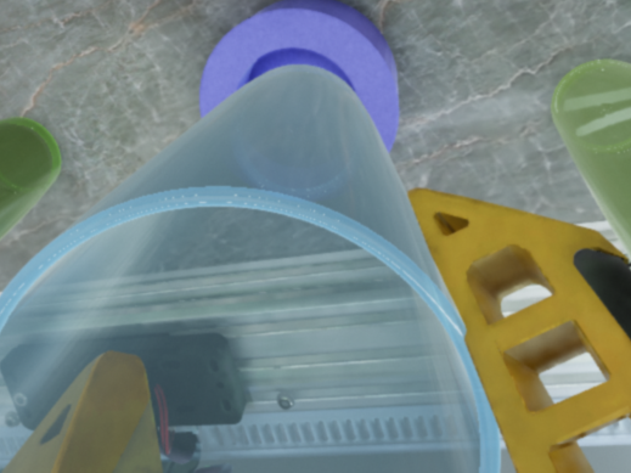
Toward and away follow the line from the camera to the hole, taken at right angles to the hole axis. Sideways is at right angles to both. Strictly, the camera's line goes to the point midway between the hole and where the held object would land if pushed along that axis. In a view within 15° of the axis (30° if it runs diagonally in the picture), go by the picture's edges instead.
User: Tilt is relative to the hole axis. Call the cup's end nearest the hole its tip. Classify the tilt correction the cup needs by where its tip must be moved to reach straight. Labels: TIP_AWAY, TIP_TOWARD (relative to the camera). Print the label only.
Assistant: TIP_TOWARD

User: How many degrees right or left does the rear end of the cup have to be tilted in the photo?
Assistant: 4° left.

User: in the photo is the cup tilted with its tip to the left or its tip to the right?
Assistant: left

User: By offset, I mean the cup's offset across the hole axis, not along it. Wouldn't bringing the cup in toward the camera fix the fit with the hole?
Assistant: No

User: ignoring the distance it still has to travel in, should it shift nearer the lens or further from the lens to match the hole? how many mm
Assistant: further from the lens, 9 mm

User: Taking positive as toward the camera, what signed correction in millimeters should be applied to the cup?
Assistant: -9 mm

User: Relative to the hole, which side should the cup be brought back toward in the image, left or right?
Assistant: Left
